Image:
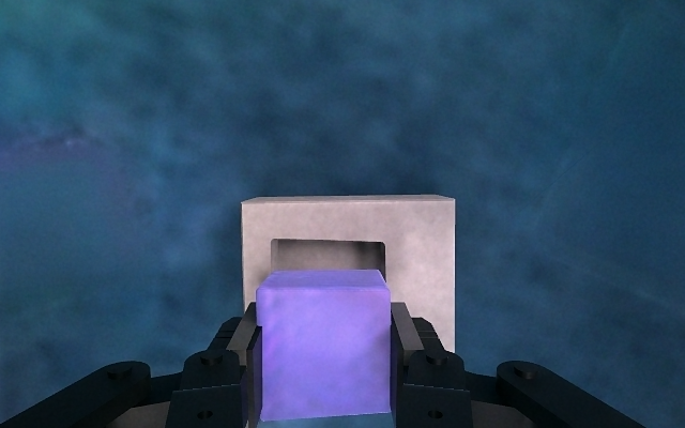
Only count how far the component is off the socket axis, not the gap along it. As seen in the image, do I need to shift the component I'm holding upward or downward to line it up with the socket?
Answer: upward

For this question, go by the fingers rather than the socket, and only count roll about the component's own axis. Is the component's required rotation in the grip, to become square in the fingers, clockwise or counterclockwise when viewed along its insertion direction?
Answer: Clockwise

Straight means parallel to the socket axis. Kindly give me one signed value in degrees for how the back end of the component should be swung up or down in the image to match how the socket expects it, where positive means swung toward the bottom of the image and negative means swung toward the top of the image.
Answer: +2°

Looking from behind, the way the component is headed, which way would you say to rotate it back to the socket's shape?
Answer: Clockwise.
